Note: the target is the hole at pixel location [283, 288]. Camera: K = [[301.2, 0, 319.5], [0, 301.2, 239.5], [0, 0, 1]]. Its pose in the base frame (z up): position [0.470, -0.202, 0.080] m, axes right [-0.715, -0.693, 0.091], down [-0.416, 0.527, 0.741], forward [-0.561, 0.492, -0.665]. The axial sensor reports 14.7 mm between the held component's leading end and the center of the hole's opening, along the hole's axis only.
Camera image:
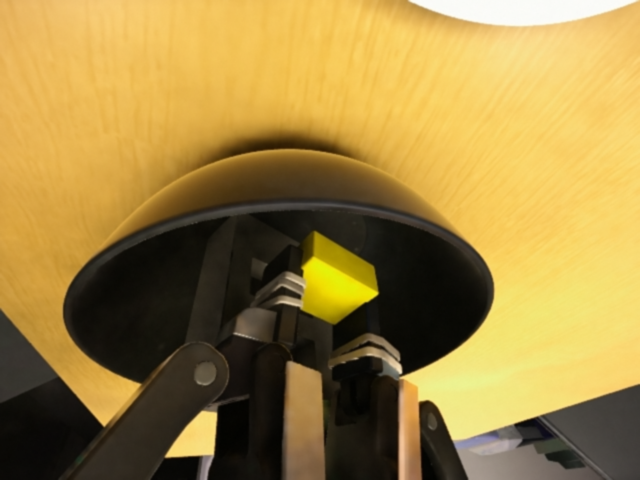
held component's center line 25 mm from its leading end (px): [343, 266]
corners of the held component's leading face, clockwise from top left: [275, 268], [334, 297], [335, 326], [271, 296]
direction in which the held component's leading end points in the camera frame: [-0.61, 0.59, 0.53]
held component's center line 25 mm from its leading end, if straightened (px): [348, 270]
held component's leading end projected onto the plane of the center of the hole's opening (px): [283, 311]
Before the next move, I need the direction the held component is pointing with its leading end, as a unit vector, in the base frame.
[-0.10, 0.99, 0.03]
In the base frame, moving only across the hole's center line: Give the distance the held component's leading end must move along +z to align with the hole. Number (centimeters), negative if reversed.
-1.21
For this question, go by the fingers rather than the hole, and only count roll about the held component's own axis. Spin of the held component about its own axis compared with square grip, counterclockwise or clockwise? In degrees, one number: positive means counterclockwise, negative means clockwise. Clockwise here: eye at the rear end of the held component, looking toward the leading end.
-5
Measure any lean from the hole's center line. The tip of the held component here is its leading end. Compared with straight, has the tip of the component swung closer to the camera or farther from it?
farther
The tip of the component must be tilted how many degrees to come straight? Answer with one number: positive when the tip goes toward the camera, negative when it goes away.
+3°
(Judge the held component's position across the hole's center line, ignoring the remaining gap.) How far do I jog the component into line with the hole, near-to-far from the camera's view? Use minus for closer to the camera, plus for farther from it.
+8.2 mm
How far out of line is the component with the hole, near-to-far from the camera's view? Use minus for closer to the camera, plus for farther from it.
-8.2 mm
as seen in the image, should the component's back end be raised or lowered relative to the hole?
it should be lowered.
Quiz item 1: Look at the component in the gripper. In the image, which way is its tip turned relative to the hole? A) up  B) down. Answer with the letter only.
B
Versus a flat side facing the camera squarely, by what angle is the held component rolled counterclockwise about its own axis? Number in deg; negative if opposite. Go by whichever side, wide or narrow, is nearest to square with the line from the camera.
36
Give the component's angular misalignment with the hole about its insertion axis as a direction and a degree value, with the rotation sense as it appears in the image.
clockwise 8 deg
